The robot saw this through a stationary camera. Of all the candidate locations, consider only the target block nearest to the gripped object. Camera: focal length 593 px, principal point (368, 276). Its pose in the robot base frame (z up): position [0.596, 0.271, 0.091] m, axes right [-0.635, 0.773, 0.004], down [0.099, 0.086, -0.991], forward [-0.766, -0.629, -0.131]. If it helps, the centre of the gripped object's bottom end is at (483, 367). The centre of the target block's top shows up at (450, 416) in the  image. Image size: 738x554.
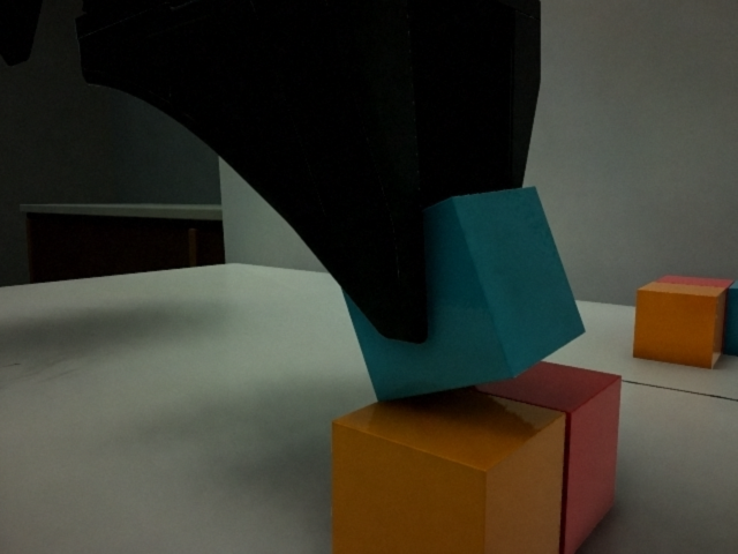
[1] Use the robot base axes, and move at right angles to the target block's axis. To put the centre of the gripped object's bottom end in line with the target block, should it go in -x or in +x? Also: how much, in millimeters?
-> +x, 15.5 mm
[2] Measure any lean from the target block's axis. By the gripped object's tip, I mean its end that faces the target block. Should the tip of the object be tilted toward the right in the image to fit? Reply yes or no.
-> no
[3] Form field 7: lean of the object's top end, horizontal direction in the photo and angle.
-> Left, 19.9°
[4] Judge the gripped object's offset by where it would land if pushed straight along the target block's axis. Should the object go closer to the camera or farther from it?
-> Closer
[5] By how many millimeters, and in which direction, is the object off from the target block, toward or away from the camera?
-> 13.6 mm away from the camera
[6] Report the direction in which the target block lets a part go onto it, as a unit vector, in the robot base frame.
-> [0.00, 0.00, -1.00]
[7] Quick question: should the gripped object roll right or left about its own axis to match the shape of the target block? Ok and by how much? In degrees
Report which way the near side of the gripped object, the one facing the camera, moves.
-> Right, 1.9°
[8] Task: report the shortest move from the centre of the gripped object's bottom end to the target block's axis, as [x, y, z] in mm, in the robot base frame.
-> [15.5, 0.3, 0.0]
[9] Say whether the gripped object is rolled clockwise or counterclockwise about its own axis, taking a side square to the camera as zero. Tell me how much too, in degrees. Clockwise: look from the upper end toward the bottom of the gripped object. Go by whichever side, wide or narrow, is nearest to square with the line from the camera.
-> Clockwise, 34.4°
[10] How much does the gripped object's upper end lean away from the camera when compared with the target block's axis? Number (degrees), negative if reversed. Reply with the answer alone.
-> 7.4
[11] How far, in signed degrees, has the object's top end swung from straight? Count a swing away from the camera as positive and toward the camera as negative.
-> +7.4°
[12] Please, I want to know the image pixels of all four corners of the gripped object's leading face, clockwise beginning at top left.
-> (377, 402), (461, 359), (586, 332), (513, 378)
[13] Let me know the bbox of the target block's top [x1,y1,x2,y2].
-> [329, 379, 567, 471]
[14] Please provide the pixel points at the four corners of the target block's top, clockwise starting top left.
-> (329, 420), (427, 379), (567, 412), (486, 471)
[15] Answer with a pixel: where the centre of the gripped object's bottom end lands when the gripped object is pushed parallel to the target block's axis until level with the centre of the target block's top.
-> (482, 399)
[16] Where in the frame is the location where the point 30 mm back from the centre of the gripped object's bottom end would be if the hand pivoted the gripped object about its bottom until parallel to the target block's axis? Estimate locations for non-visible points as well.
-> (486, 248)
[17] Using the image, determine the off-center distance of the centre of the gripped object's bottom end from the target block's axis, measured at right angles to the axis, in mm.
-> 15.5 mm
